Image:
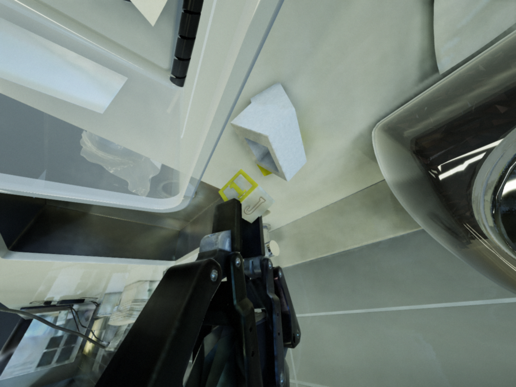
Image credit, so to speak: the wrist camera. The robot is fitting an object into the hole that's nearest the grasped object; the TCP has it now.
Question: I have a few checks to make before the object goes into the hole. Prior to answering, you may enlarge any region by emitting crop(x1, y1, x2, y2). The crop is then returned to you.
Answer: crop(190, 100, 310, 220)
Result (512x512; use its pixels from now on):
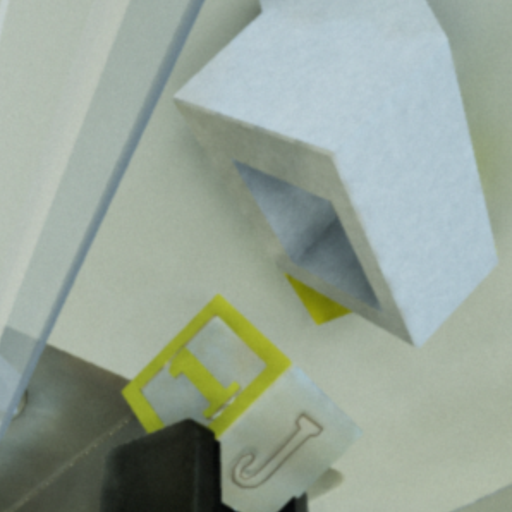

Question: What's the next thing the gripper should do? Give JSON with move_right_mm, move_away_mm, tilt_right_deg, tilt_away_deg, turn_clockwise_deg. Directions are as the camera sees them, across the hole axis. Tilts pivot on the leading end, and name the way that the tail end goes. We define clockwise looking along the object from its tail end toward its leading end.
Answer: {"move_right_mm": -16.6, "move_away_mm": 12.1, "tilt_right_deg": -1, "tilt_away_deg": -9, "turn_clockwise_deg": 3}

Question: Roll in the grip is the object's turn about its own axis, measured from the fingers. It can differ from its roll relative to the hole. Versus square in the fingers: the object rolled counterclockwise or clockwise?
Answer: counterclockwise
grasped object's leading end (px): (292, 363)
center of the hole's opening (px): (308, 237)
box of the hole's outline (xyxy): [229, 157, 384, 313]
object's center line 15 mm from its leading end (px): (242, 415)
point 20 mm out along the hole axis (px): (247, 298)
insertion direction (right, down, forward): [0.68, -0.72, 0.12]
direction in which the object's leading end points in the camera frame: [0.69, -0.72, -0.03]
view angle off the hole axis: 72 deg
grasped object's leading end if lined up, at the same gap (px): (230, 315)
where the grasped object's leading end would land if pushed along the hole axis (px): (374, 277)
